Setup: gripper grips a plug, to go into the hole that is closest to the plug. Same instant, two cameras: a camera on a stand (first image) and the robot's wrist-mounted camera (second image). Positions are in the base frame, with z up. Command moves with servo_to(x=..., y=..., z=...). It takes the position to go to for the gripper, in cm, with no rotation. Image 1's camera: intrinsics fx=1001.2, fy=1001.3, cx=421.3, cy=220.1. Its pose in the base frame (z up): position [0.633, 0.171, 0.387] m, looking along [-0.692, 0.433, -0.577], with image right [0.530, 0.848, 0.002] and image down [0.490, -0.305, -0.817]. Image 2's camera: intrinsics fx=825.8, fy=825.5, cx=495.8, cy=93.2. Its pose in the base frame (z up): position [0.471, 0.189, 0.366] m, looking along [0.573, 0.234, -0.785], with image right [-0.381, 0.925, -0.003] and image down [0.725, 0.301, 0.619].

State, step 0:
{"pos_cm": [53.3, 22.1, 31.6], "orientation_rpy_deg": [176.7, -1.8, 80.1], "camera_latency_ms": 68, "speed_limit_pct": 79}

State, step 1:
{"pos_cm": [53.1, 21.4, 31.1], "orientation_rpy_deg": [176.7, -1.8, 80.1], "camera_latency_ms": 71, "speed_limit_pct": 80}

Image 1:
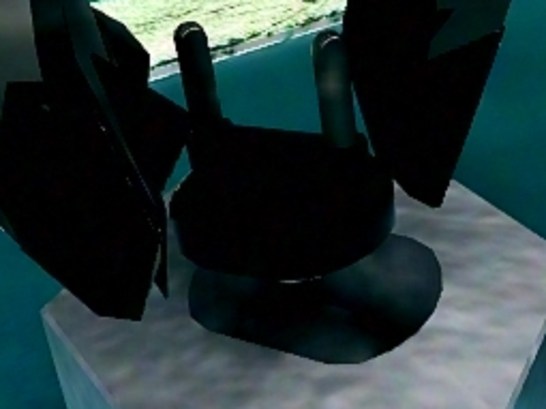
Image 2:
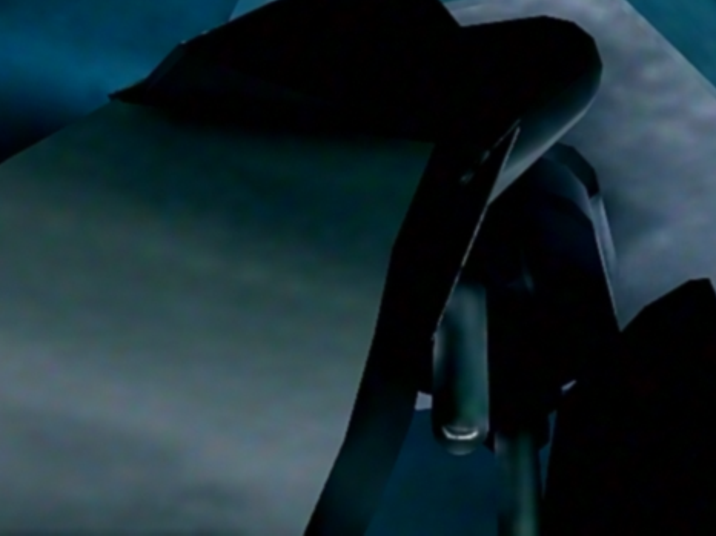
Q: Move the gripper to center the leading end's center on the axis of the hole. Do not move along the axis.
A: servo_to(x=53.6, y=21.6, z=31.1)
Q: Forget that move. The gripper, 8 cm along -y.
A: servo_to(x=53.1, y=13.4, z=31.1)
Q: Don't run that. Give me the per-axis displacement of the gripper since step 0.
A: [-0.2, -0.7, -0.5]
